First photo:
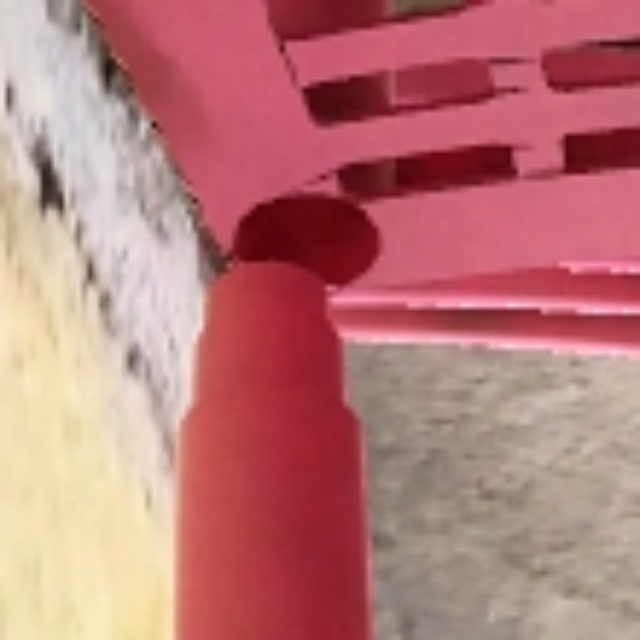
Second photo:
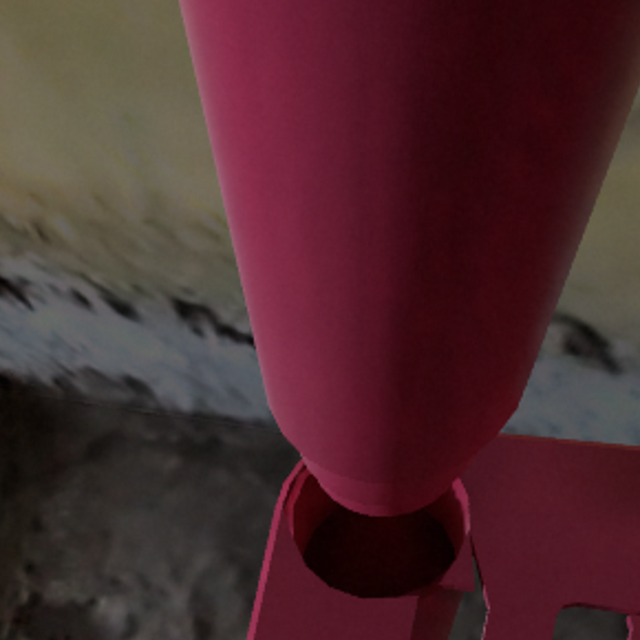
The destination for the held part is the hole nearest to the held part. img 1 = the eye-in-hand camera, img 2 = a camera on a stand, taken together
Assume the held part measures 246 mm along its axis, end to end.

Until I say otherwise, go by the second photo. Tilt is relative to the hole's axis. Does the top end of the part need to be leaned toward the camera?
No
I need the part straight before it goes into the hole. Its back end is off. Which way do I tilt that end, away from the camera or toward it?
Away from the camera.
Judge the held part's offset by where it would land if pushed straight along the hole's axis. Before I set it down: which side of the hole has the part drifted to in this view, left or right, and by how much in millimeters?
Right, 1 millimeter
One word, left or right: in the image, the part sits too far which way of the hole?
right
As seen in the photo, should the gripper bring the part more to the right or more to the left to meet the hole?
It should bring it more to the left.
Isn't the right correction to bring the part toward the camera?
Yes
